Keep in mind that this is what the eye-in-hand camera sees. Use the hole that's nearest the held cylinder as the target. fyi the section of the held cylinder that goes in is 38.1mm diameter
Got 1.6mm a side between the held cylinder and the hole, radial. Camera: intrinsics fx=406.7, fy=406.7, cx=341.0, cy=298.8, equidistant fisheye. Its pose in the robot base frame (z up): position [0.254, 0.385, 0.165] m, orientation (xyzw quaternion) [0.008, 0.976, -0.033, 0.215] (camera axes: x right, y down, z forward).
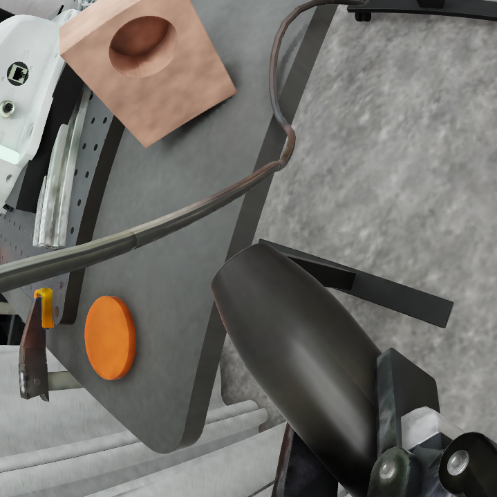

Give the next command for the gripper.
Tilt the held cylinder's rear end 11.3° left and 10.4° toward the camera, pivoting on its leading end. Shift the held cylinder 2 mm left. Then guide it straight in.
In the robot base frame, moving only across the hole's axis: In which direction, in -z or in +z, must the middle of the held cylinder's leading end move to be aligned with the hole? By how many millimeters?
2 mm +z
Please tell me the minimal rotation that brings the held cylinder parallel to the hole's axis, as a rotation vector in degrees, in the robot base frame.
[12, 8, -4]
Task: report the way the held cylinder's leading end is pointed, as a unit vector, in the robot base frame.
[0.57, -0.78, 0.25]
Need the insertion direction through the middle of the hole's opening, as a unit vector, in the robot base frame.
[0.52, -0.85, 0.00]
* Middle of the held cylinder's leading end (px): x=237, y=263
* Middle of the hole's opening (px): x=144, y=47
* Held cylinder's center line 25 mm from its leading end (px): x=281, y=321
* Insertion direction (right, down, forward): [-0.47, -0.84, 0.28]
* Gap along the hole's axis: 153 mm
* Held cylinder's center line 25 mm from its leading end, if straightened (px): x=267, y=326
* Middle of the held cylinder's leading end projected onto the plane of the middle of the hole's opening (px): x=147, y=47
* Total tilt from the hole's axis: 15.3°
